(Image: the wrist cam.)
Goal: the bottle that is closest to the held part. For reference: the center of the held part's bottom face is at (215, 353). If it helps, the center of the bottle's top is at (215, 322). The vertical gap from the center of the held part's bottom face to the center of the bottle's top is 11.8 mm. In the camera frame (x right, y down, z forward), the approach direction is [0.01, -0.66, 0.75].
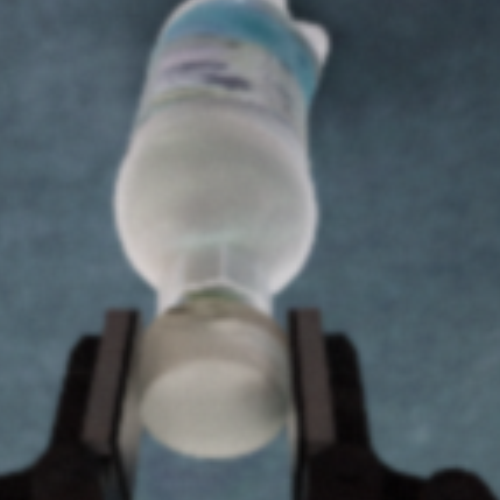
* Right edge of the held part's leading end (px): (289, 357)
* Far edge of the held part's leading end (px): (213, 402)
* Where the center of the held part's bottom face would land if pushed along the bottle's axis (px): (216, 316)
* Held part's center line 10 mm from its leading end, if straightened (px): (213, 388)
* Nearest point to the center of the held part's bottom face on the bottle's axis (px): (214, 360)
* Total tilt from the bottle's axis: 1 degree
